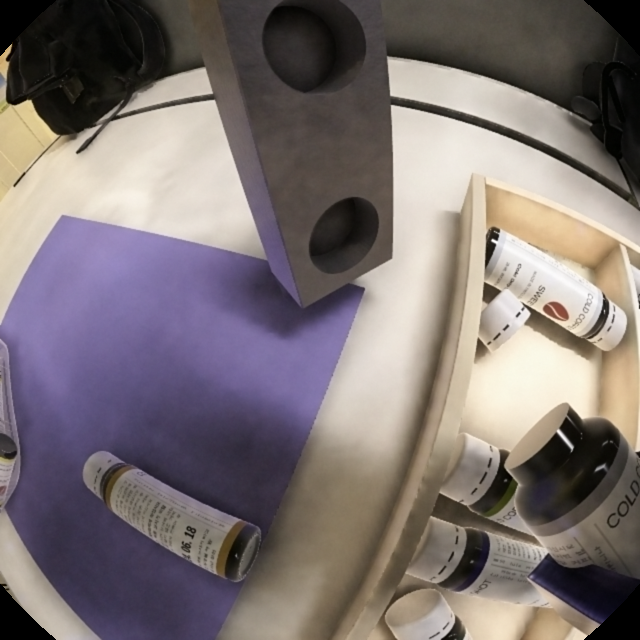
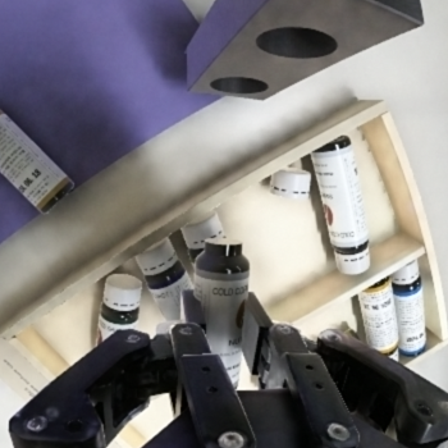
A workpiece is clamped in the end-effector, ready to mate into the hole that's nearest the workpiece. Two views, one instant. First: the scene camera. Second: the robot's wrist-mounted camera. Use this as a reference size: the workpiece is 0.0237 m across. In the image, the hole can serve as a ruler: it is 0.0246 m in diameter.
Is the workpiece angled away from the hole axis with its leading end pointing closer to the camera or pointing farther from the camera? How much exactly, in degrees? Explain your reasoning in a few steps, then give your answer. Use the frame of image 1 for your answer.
If it were straight, the workpiece would be seen about 101° from end-on
It's seen about 105° from end-on
Its tail end leans 105 - 101 = 4° farther from the camera, so its leading end points closer to the camera
=> Closer, 4°
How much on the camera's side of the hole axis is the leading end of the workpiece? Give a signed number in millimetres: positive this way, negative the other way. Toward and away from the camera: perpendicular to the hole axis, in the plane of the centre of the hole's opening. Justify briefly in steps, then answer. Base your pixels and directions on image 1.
Image 1: leading end at (536, 435), hole at (346, 237)
Image 2: leading end at (223, 241), hole at (239, 85)
Let g be the gap along the axis, d the offset away from image 1's camera, and s the offset downward in image 1
s ≈ 4.4 mm
In image 1 it looks 46.0 mm out along the axis: 0.73 g + 0.69 d - 0.03 s = 46.0
In image 2 it looks 63.6 mm out along the axis: 0.96 g + 0.28 d + 0.08 s = 63.6
Solving: g = 67.1 mm, d = -4.1 mm
=> 4.1
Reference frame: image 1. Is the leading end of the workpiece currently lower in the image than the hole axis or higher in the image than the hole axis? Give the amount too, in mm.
Lower, 4.4 mm
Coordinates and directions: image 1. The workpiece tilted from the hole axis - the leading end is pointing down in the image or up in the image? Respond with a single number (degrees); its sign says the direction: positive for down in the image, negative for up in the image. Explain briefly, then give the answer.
Leading end at (536, 435)
10 mm back along its center line: (567, 471)
If it were straight, that would be at (568, 471)
The difference has a component of 0.8 px down in the image
At about 5.64 px/mm, that's 0.8 / 5.64 = 0.1 mm
Its tail end leans asin(0.1 / 10) = 1° that way, so its leading end points up in the image
=> -1
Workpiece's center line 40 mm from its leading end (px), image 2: (218, 329)
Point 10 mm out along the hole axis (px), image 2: (239, 107)
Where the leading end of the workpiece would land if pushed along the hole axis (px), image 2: (226, 83)
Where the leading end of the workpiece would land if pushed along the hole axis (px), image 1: (328, 243)
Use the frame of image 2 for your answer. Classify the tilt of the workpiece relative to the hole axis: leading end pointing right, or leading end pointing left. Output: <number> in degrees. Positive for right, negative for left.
0
